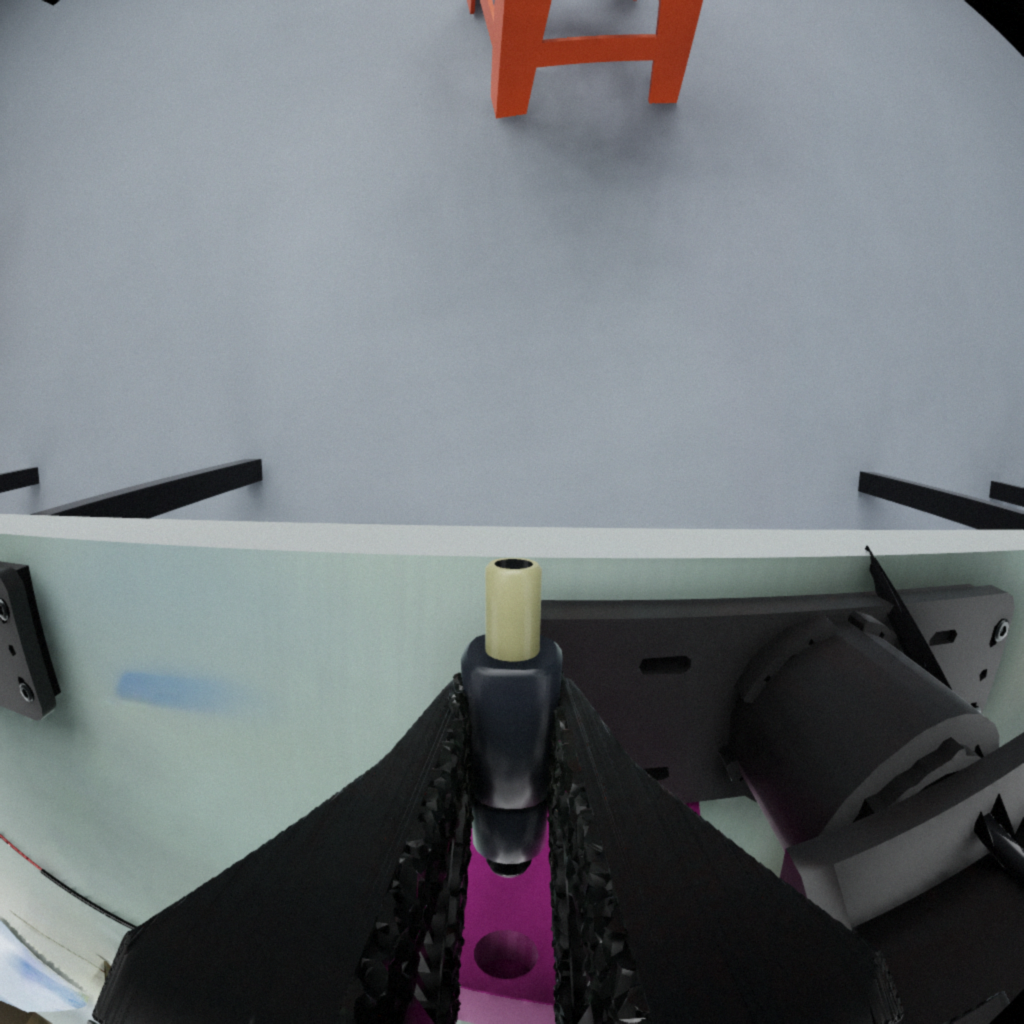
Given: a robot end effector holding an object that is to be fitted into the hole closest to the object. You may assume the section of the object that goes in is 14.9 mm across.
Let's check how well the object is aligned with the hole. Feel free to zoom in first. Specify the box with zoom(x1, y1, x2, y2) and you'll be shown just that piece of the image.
zoom(310, 604, 730, 1024)
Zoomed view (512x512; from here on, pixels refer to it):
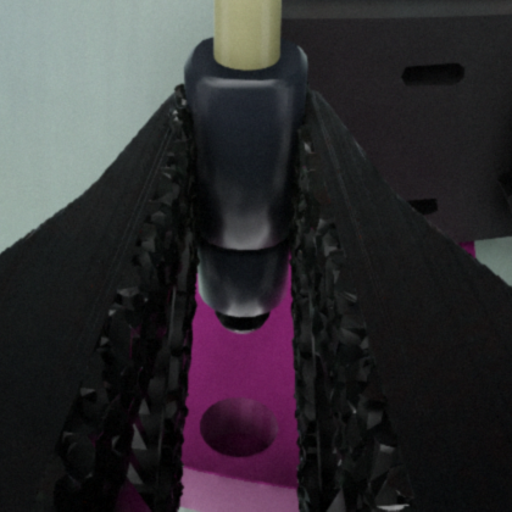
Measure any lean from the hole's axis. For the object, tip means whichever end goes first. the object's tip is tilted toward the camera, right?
yes
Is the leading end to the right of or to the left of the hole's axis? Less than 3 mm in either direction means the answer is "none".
none
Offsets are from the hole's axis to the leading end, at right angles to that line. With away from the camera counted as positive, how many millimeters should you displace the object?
-3.0 mm
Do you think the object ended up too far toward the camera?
No
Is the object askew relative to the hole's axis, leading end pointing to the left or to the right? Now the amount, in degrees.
1 deg right
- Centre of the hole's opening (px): (239, 426)
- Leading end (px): (242, 318)
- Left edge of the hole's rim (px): (199, 424)
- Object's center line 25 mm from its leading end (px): (244, 214)
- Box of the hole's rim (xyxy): [199, 397, 278, 457]
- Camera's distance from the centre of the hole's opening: 14.7 cm
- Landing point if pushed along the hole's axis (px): (238, 415)
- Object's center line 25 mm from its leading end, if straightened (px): (246, 217)
